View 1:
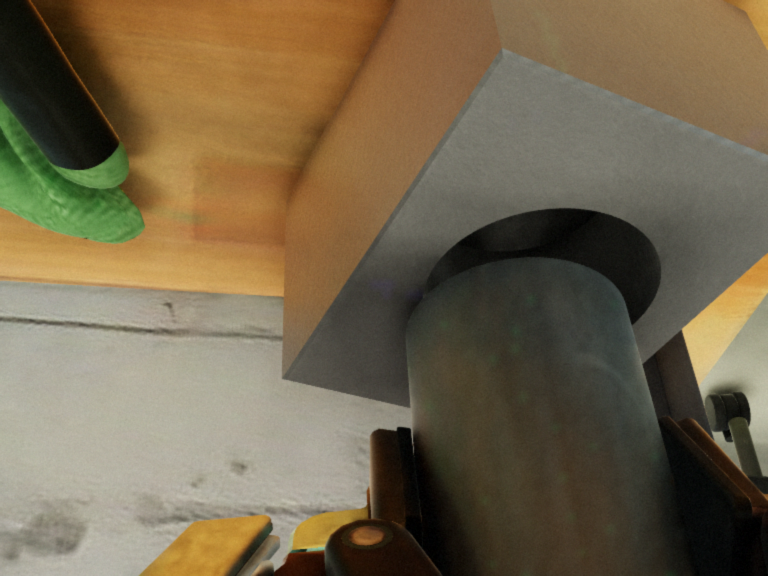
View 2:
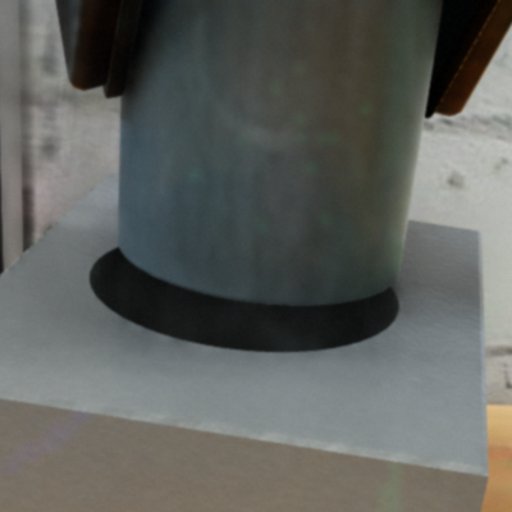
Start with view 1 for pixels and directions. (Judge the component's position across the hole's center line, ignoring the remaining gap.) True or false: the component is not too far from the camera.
False
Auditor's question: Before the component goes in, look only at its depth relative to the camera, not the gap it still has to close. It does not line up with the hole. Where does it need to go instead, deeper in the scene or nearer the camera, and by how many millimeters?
Nearer the camera, 6.9 mm
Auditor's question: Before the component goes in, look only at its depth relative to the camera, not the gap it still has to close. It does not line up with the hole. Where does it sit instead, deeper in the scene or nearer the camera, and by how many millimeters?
Deeper in the scene, 6.9 mm
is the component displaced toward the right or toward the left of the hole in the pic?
toward the left
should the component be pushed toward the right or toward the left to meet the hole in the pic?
toward the right
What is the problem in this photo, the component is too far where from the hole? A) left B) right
A
